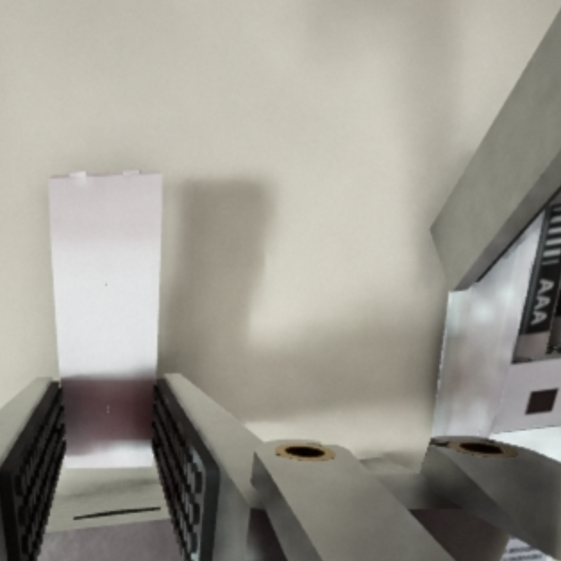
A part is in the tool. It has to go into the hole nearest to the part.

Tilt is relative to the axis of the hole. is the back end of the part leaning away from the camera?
no
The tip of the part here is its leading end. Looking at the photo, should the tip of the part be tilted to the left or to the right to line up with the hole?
To the right.
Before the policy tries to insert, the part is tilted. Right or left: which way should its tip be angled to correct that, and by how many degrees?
Right, 6 degrees
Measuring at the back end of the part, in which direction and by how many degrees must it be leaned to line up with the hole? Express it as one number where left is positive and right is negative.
+6°
